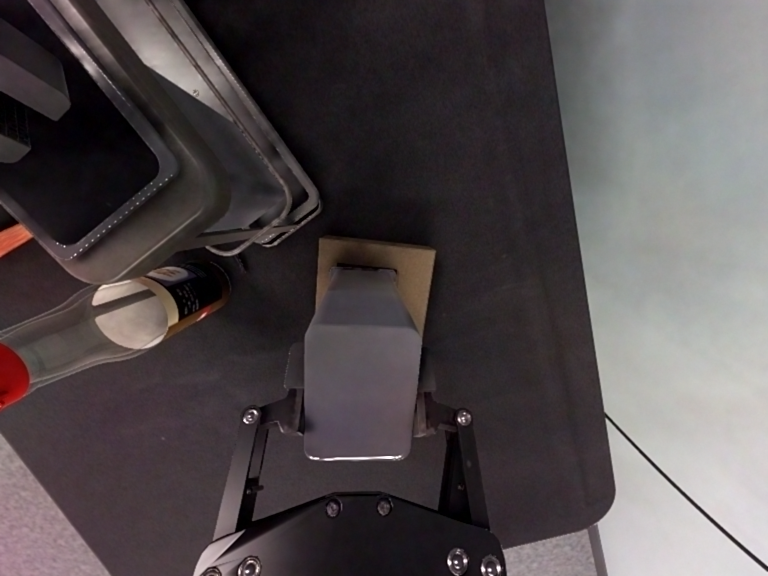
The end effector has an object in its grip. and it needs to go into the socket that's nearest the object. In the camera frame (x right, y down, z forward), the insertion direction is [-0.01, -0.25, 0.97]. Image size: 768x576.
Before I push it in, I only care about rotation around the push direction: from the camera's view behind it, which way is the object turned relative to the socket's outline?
Counterclockwise

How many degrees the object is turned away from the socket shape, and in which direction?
2.5° counterclockwise

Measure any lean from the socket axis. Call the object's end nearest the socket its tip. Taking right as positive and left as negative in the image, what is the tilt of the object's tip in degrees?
-3.3°

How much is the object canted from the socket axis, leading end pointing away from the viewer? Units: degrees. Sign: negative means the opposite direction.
2.1

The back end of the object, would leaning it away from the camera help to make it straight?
Yes

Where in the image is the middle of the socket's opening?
x=362, y=305

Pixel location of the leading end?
x=361, y=307

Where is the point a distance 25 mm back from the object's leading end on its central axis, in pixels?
x=361, y=318

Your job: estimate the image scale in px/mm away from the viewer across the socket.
1.2

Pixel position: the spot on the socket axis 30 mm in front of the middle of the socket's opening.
x=359, y=318

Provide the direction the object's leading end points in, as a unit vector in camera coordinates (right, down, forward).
[-0.08, -0.22, 0.97]

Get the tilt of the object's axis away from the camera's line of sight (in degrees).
16.8

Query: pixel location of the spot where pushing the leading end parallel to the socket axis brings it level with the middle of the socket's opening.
x=361, y=306

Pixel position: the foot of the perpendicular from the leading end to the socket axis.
x=362, y=307

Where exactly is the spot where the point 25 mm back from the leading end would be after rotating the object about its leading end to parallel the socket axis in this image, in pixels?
x=359, y=318

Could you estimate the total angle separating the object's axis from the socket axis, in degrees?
3.9
